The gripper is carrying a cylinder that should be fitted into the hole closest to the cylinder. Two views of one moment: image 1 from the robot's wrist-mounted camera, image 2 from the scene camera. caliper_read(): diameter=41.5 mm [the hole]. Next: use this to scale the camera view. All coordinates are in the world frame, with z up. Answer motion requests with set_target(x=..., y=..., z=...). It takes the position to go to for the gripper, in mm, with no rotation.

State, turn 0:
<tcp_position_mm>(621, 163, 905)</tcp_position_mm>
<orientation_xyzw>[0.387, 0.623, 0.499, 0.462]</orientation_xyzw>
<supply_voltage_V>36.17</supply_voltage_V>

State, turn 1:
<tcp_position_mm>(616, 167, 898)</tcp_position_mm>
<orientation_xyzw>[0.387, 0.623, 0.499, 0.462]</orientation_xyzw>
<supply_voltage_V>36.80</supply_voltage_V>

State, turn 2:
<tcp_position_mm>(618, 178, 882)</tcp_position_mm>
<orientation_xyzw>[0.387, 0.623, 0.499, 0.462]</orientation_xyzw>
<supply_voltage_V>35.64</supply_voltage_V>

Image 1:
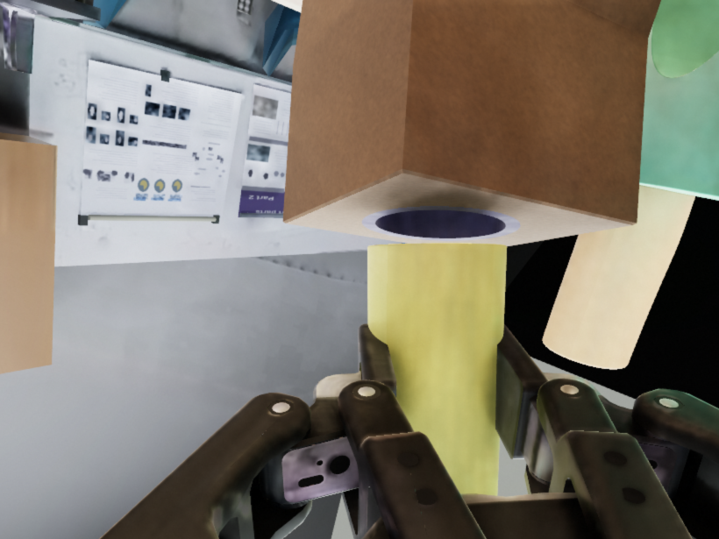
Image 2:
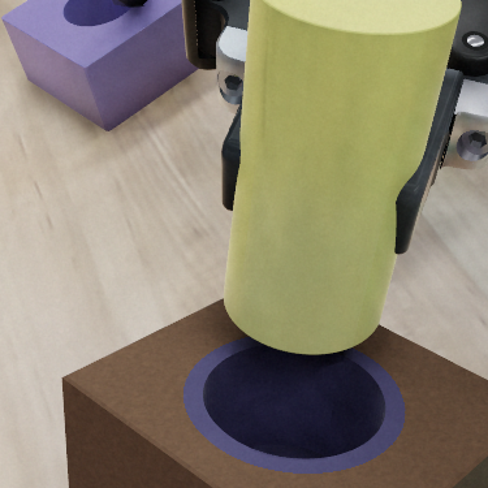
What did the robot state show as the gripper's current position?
(618, 178, 882)
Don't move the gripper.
set_target(x=618, y=178, z=882)
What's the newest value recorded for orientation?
[0.387, 0.623, 0.499, 0.462]
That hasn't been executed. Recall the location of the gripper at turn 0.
(621, 163, 905)
